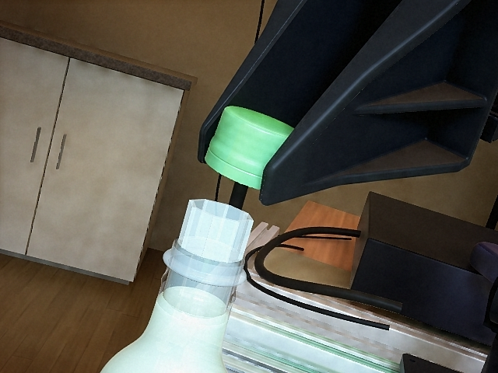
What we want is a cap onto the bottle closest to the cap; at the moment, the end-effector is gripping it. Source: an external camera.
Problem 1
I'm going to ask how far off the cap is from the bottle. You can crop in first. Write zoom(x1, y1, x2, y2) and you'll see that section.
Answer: zoom(110, 50, 320, 260)
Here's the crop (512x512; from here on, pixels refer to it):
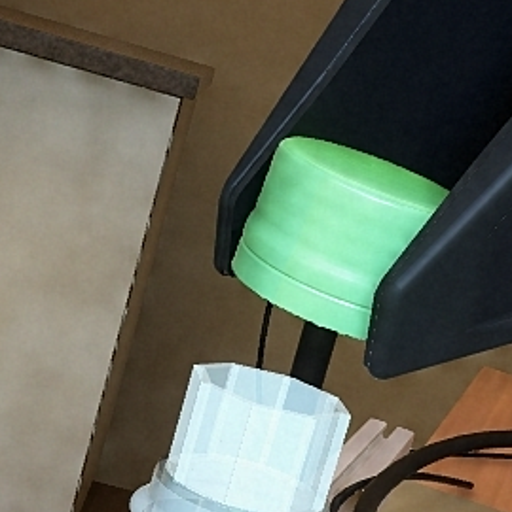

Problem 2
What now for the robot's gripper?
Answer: Swing the cap's top 4.9 deg left and 5.7 deg away from the camera, pivoting on its bottom. Shift the cap 0.0039 m left. Then push it straight on.
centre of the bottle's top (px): (271, 390)
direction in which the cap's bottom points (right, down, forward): [-0.35, 0.89, 0.28]
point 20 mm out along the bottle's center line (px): (316, 236)
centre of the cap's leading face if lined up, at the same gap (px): (300, 289)
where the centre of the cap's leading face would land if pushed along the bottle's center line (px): (301, 400)
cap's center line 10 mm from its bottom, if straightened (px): (353, 221)
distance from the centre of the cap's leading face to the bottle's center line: 0.0040 m
